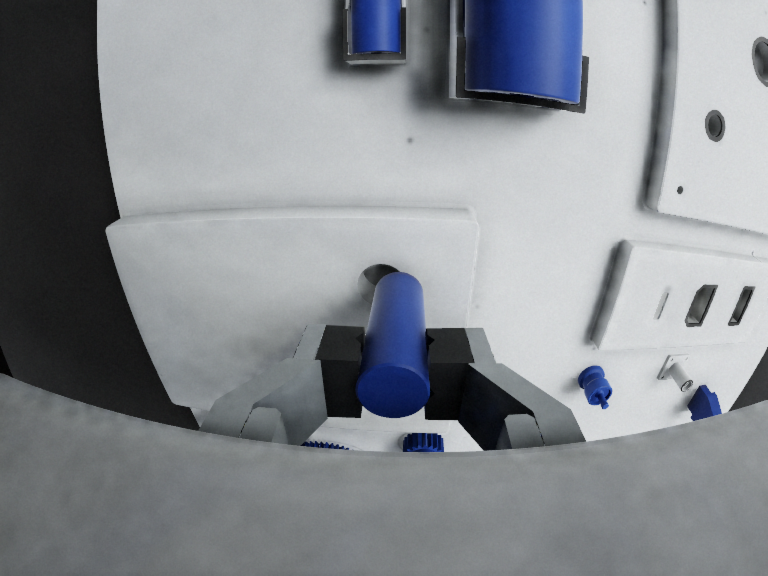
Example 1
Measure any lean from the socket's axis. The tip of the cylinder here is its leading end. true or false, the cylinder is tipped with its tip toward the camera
false
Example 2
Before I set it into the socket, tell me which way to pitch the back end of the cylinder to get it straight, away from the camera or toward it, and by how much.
Away from the camera by 5°
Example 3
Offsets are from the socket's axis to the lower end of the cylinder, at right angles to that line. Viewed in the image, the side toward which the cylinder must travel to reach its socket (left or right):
Left
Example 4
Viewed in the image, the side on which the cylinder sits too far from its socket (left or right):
Right
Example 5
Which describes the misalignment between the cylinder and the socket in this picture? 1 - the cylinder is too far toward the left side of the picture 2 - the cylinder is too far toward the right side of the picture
2
